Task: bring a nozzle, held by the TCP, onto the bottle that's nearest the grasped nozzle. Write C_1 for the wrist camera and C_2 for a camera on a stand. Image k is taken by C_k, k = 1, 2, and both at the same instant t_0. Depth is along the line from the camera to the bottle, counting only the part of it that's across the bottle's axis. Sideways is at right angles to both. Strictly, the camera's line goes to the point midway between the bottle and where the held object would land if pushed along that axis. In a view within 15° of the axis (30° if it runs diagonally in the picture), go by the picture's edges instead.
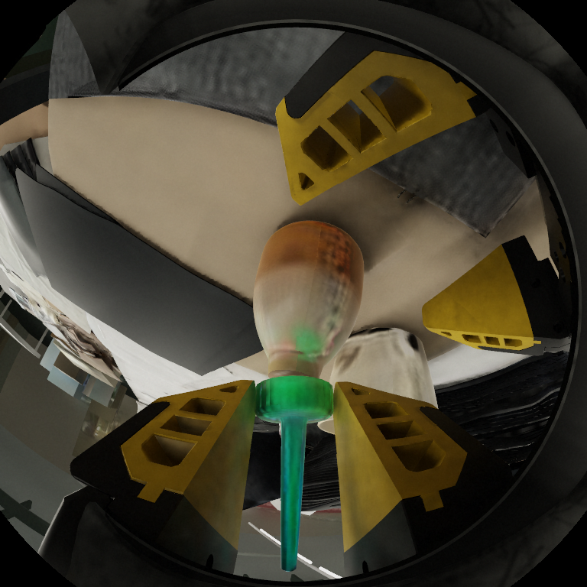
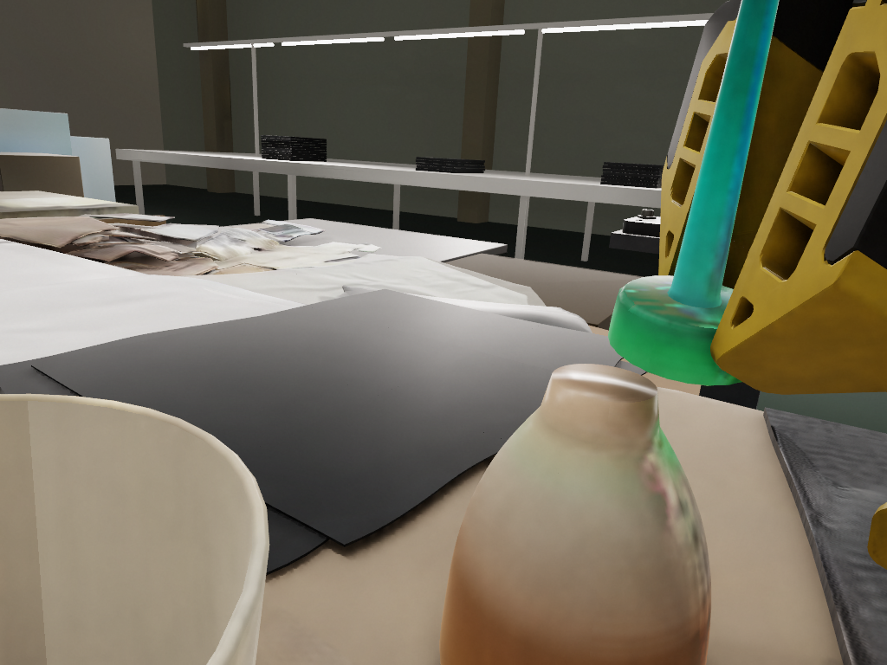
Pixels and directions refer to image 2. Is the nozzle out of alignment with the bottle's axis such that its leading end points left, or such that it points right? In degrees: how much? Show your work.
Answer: Leading end at (679, 350)
50 mm back along its center line: (742, 115)
If it were straight, that would be at (722, 114)
The difference has a component of 17.1 px right
At about 5.65 px/mm, that's 17.1 / 5.65 = 3.0 mm
Its tail end leans asin(3.0 / 50) = 3° that way, so its leading end points left
Answer: 3° left

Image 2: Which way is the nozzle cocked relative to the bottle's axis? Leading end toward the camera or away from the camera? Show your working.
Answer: If it were straight, the nozzle would be seen about 74° from end-on
It's seen about 65° from end-on
Its tail end leans 74 - 65 = 9° toward the camera, so its leading end points away from the camera
Answer: Away

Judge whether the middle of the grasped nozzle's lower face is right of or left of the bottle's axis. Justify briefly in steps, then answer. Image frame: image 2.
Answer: Leading end at (679, 350), bottle at (603, 381)
Gap along the axis ≈ 9.4 mm
Pushed straight on, it lands at (672, 389)
Its miss has a component of 69.9 px right
Scale that way ≈ 4.56 px/mm
Offset = 69.9 / 4.56 = 15.3 mm
Answer: Right
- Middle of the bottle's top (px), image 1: (292, 380)
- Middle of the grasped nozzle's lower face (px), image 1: (294, 388)
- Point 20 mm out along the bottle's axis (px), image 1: (285, 419)
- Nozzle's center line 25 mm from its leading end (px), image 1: (294, 448)
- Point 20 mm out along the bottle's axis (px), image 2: (615, 298)
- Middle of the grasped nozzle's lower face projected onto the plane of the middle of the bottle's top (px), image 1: (297, 368)

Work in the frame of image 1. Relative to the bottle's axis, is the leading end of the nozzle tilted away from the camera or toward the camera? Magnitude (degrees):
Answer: 1° away

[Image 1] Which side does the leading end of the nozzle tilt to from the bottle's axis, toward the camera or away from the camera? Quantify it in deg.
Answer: 1° away
